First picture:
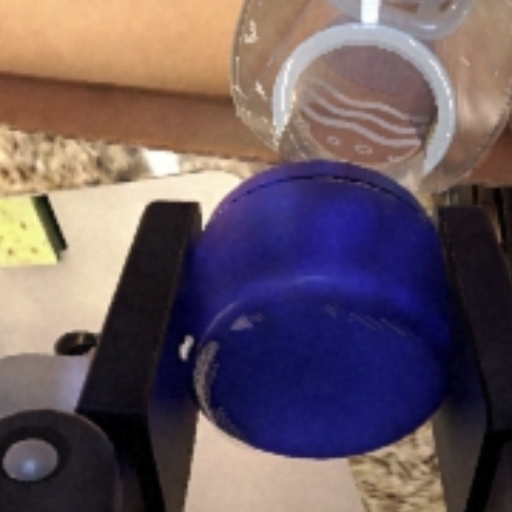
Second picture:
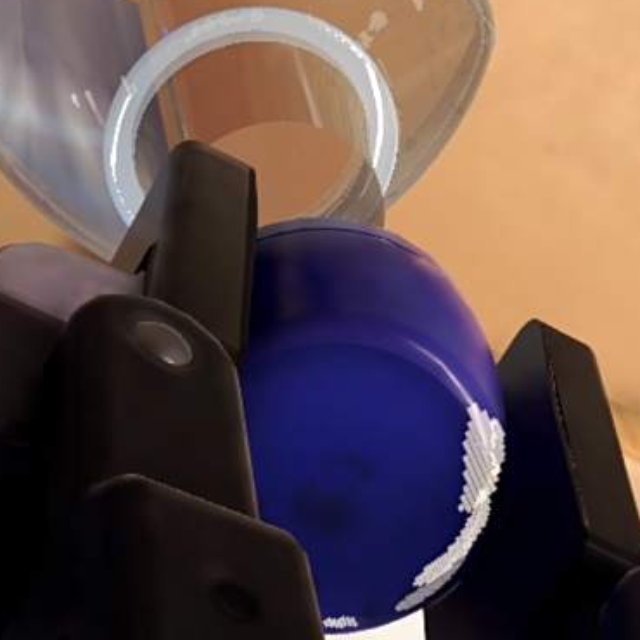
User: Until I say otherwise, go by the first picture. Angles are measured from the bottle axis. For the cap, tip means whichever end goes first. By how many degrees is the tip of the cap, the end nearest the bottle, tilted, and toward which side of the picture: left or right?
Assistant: 9.4° to the left
